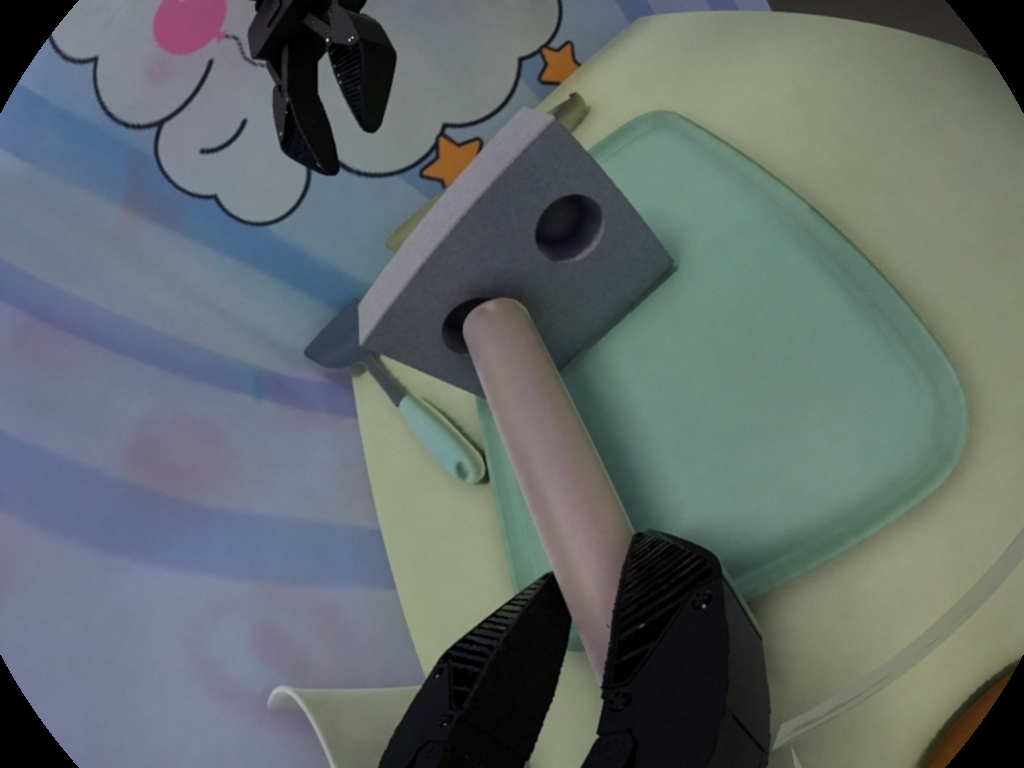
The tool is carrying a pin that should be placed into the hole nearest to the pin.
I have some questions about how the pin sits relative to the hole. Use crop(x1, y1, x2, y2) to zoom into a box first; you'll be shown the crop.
crop(270, 180, 670, 580)
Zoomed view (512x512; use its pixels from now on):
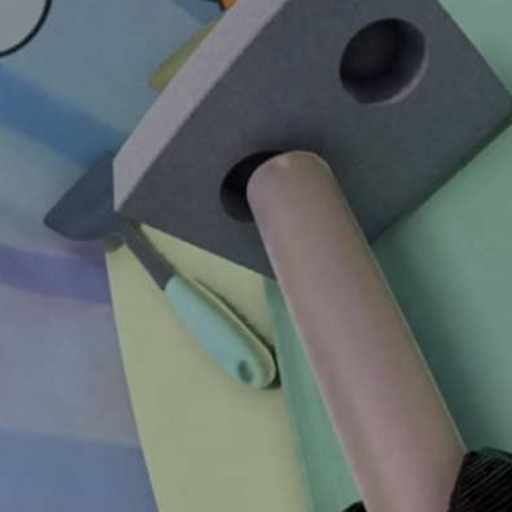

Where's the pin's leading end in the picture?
(286, 179)

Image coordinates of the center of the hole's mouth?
(265, 190)

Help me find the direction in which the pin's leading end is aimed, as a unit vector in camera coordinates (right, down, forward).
[-0.33, -0.80, 0.50]

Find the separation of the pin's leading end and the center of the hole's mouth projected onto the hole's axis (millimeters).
4.0

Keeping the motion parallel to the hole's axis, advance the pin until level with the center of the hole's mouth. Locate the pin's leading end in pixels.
(283, 173)

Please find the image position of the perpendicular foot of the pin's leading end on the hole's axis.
(268, 196)

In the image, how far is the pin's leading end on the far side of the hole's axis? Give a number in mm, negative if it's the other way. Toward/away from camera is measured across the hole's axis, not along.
-3.6

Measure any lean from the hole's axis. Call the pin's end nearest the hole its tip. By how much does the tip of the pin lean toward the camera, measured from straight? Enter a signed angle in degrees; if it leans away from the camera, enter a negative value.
11°

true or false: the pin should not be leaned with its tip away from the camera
false

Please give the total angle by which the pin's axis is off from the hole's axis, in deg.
12
